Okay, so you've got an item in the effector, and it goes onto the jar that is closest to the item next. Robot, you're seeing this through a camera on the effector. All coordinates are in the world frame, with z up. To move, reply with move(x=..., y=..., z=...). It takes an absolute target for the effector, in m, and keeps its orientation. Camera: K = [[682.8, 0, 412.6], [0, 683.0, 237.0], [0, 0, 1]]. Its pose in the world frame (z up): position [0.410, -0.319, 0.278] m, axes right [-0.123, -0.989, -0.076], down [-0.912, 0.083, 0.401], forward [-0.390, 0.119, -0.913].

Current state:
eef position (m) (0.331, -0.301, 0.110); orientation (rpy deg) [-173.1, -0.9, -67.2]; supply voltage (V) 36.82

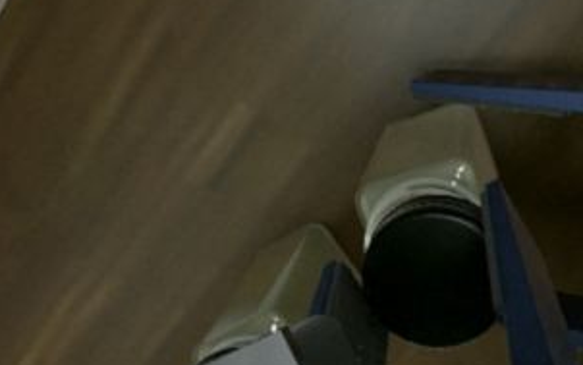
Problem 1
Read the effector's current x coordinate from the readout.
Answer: 0.331 m
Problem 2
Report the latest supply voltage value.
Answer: 36.82 V
